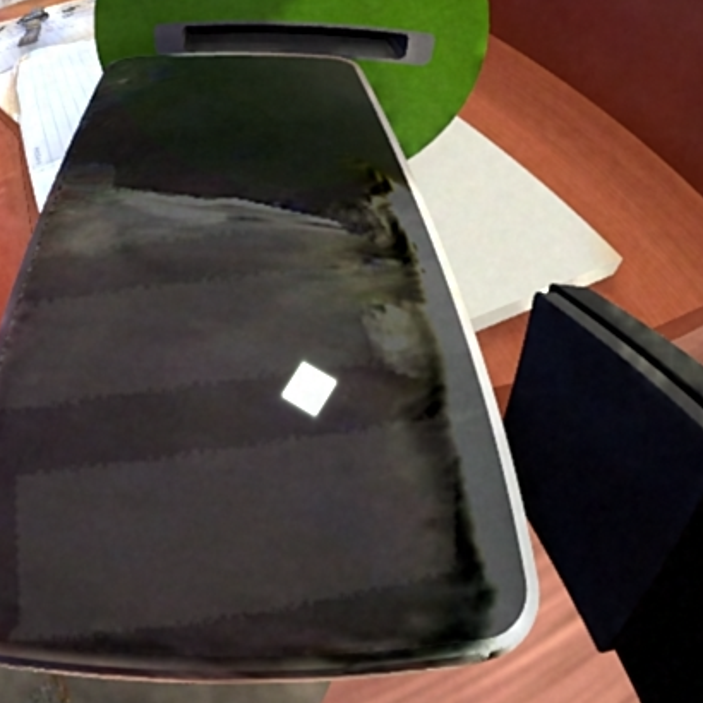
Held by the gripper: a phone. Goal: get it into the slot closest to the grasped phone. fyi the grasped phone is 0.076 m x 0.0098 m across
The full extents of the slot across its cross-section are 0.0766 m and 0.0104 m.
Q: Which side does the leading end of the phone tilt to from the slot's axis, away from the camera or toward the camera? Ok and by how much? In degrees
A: Away, 1 degree
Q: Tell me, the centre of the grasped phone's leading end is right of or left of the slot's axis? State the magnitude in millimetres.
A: Left, 22.1 mm
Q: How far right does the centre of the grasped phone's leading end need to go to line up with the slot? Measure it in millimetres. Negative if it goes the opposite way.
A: 22.1
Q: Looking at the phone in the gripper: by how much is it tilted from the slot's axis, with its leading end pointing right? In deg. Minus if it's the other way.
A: 1
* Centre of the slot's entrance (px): (297, 39)
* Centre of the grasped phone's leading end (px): (232, 64)
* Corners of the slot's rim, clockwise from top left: (181, 26), (409, 34), (405, 60), (183, 53)
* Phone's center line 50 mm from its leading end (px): (234, 141)
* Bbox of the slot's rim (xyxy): [181, 26, 409, 60]
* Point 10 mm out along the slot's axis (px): (301, 48)
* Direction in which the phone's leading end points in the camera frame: [0.01, -0.84, 0.55]
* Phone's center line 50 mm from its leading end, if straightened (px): (236, 143)
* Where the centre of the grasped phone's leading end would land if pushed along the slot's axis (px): (231, 43)
